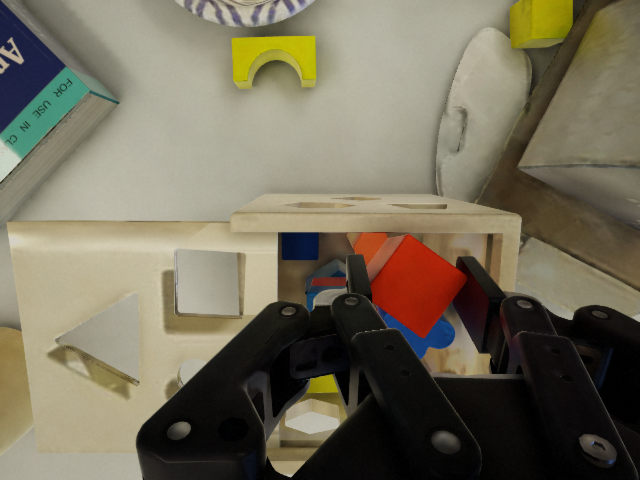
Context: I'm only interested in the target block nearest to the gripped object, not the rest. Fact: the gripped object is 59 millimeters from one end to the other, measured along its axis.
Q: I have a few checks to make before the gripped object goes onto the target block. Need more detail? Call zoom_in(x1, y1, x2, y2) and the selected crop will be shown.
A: zoom_in(280, 220, 460, 400)
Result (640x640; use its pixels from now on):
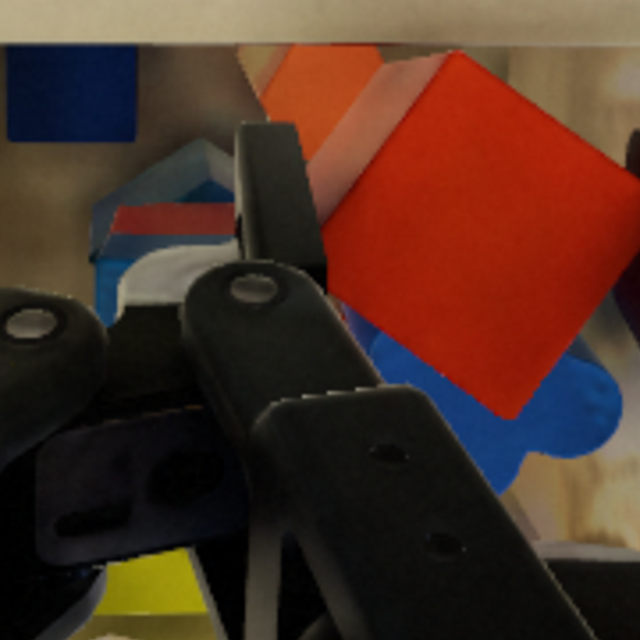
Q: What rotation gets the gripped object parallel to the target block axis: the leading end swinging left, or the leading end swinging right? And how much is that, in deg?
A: Left, 2 degrees
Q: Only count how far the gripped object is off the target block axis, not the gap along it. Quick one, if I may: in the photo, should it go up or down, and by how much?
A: Up, 1.2 mm
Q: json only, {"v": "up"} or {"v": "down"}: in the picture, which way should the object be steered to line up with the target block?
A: {"v": "up"}
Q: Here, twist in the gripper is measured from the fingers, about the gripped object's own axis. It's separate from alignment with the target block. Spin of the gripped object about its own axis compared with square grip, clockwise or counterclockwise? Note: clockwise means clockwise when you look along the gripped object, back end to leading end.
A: Clockwise
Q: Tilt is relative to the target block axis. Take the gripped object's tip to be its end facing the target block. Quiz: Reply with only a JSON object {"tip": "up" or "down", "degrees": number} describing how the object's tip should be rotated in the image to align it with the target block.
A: {"tip": "up", "degrees": 11}
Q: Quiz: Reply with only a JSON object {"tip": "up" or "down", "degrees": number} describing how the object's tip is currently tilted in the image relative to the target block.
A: {"tip": "down", "degrees": 11}
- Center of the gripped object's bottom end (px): (405, 197)
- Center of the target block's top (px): (332, 100)
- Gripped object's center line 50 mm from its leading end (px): (475, 227)
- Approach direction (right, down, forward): [-0.02, -0.18, 0.98]
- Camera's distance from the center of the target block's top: 28.0 cm
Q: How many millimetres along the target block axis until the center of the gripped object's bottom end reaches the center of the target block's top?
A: Hard to tell from nearly end-on: about 61 to 89 mm. A side view would help.
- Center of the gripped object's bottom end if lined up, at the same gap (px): (399, 189)
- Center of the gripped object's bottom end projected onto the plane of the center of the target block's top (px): (337, 106)
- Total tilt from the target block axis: 12 degrees
